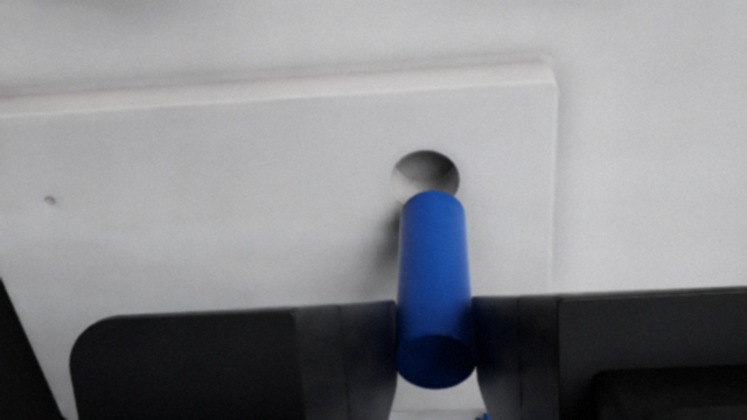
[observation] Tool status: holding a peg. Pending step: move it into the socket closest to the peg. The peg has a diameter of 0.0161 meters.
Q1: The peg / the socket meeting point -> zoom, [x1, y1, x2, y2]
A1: [320, 60, 620, 360]
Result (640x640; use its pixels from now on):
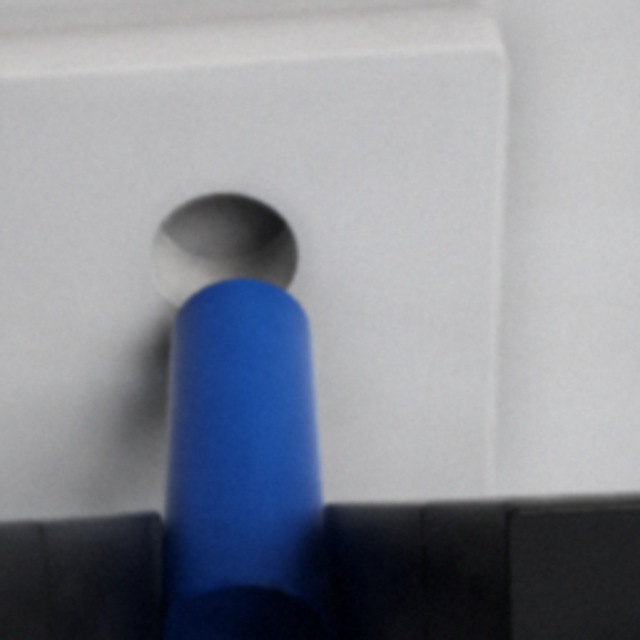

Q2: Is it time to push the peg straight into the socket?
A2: No. Shift the peg 1.8 mm left and 8.7 mm to the near side. Then push it straight in.

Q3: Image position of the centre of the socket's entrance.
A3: [223, 258]

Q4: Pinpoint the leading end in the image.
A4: [240, 333]

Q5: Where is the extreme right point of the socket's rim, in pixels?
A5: [297, 256]

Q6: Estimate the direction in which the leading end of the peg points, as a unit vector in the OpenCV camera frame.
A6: [0.05, -0.57, 0.82]

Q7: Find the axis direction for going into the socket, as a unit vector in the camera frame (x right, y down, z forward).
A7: [0.05, -0.54, 0.84]

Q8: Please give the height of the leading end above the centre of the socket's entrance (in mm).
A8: 2.7 mm

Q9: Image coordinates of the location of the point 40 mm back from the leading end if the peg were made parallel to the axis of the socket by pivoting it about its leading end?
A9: [247, 562]

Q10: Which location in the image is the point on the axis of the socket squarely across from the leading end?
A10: [223, 270]

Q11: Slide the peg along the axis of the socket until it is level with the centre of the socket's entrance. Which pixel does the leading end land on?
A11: [240, 321]

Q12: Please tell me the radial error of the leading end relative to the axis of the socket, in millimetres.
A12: 8.9 mm
